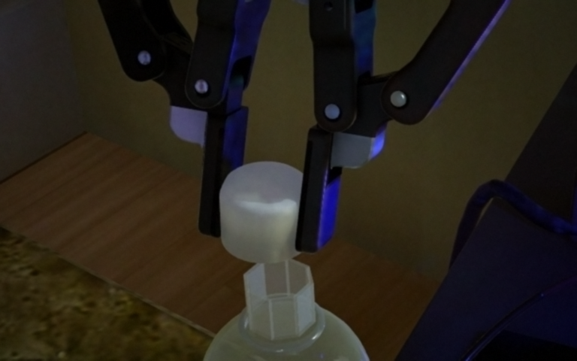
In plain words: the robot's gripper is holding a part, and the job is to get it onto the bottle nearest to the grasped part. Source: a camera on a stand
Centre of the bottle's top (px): x=278, y=278
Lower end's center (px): x=266, y=235
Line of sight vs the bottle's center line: 51.8°
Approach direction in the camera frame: [0.05, 0.83, 0.55]
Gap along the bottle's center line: 16.7 mm
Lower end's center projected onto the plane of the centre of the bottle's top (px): x=269, y=278
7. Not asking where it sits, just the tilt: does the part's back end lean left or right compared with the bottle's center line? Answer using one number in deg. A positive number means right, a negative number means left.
+1.2
